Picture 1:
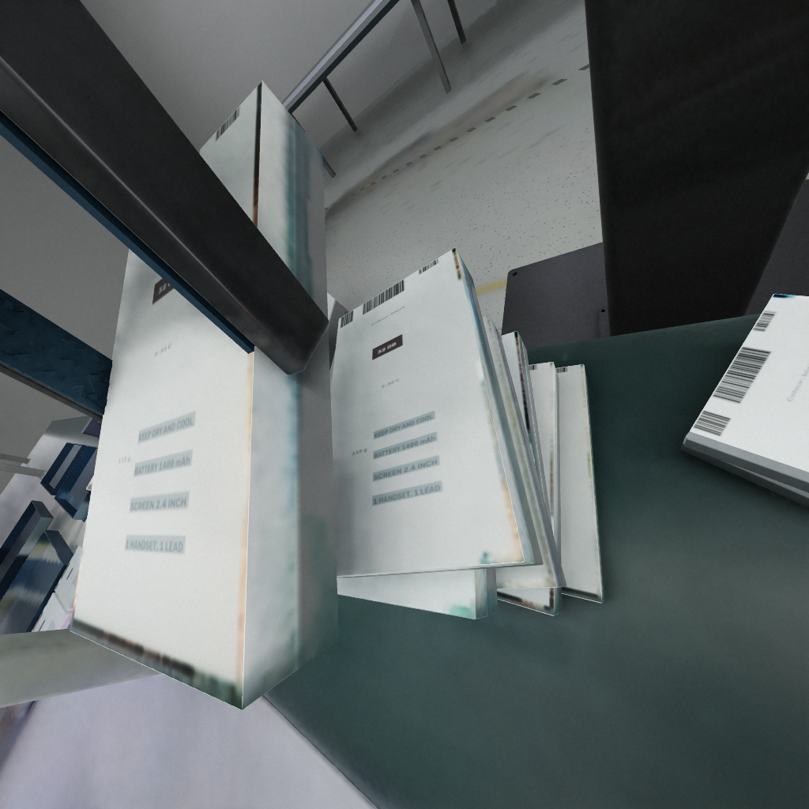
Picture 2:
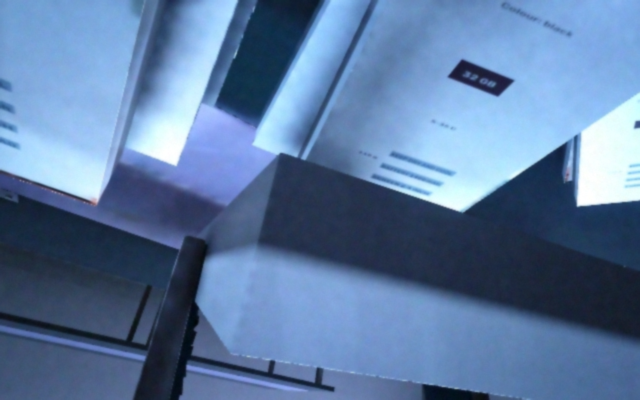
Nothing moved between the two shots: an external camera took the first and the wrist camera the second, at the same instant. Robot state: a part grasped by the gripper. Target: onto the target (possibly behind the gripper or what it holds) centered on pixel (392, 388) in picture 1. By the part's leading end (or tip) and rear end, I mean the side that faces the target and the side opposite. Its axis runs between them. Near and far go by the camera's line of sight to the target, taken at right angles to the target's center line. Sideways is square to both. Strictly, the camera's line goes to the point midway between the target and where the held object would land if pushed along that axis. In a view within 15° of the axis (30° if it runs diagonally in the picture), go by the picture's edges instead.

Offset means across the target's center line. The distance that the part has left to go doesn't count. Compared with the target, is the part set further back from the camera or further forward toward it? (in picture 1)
Further back
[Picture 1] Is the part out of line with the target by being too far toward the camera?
No
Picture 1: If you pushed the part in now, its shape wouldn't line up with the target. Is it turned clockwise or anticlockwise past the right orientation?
It's turned clockwise past it.
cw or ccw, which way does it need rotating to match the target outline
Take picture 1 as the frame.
ccw
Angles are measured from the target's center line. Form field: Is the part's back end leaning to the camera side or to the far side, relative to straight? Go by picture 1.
The back end leans 12° to the camera side.
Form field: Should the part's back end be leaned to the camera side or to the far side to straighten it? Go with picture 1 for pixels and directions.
The back end should be leaned 12° to the far side.
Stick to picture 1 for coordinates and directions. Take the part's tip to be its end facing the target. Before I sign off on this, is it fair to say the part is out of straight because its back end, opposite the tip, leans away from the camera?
No
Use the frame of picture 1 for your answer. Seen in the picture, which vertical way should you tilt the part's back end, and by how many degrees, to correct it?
Up, 12°
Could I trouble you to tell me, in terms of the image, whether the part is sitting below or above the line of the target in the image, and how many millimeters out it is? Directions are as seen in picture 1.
Below, 30.7 mm
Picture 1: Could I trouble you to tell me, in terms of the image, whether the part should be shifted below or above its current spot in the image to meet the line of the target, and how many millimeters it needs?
Above, 30.7 mm
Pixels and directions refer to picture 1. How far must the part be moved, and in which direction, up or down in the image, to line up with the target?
30.7 mm up
